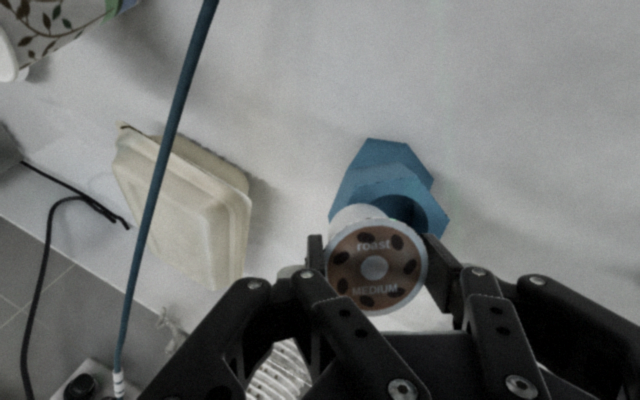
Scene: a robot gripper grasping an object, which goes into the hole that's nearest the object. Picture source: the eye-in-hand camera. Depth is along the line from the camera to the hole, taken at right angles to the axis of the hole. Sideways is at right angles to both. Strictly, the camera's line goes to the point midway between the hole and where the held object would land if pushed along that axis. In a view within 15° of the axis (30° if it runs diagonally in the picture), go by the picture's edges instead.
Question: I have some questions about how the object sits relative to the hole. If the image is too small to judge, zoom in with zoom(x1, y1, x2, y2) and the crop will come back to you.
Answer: zoom(260, 130, 510, 380)
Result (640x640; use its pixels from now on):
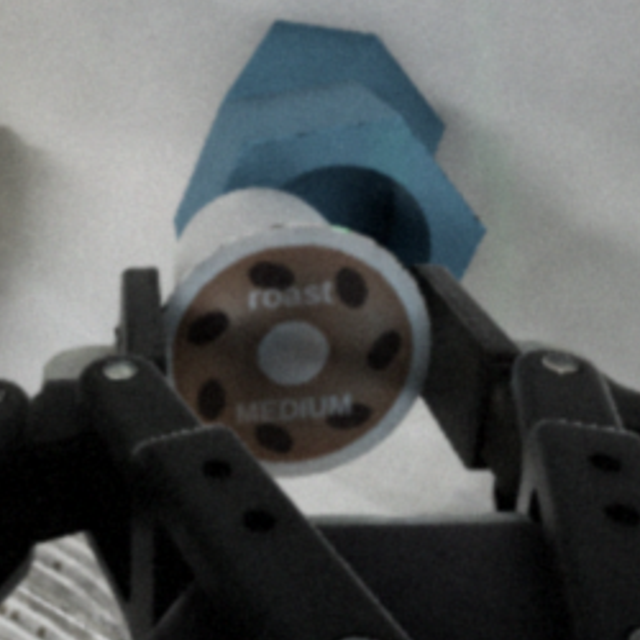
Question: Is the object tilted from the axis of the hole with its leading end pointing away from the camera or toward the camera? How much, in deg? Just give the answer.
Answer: 0 deg
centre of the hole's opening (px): (336, 256)
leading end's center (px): (253, 262)
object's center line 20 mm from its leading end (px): (268, 300)
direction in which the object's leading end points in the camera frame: [-0.05, -0.30, 0.95]
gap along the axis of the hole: 2.6 mm
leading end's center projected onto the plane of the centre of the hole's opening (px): (251, 258)
